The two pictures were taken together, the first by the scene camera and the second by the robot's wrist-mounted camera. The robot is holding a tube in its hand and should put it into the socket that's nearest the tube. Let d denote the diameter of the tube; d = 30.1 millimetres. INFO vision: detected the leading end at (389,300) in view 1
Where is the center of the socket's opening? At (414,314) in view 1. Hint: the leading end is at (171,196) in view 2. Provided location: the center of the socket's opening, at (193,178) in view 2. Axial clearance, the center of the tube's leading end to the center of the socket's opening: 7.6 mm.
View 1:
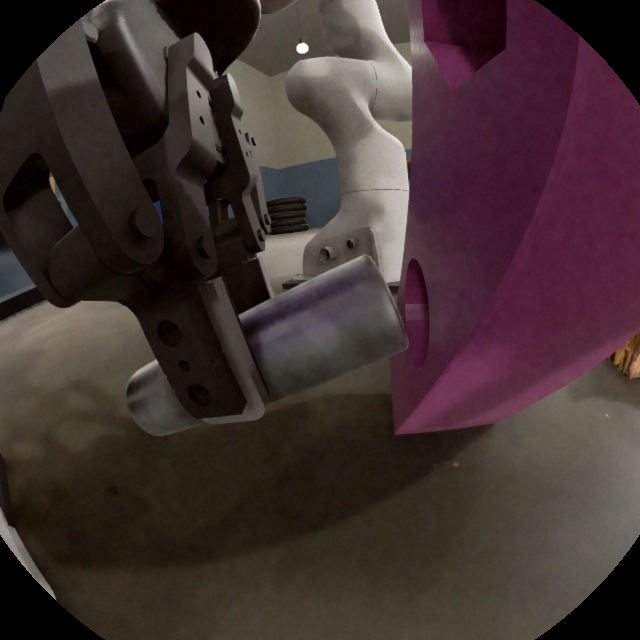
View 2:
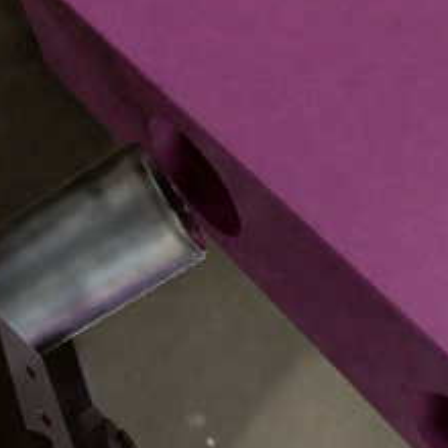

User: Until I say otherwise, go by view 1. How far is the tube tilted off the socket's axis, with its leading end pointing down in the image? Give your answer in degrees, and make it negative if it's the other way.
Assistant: -21
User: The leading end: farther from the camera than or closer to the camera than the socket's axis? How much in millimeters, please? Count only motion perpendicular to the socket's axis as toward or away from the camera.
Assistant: closer, 0.1 mm
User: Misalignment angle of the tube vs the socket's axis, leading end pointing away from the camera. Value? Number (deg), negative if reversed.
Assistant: -2
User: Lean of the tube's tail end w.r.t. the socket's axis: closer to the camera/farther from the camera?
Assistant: farther
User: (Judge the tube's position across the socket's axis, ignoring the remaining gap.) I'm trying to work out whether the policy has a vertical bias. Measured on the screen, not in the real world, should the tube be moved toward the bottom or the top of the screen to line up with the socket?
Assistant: Bottom
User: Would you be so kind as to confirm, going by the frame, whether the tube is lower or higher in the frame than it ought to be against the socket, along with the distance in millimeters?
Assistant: Higher, 4.4 mm
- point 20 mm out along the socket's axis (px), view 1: (347,317)
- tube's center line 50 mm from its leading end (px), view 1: (245,363)
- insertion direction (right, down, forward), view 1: [0.99, -0.05, -0.15]
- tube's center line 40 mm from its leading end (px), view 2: (23,288)
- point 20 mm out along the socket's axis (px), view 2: (122,229)
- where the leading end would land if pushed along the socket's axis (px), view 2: (198,176)
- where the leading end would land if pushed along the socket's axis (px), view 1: (414,299)
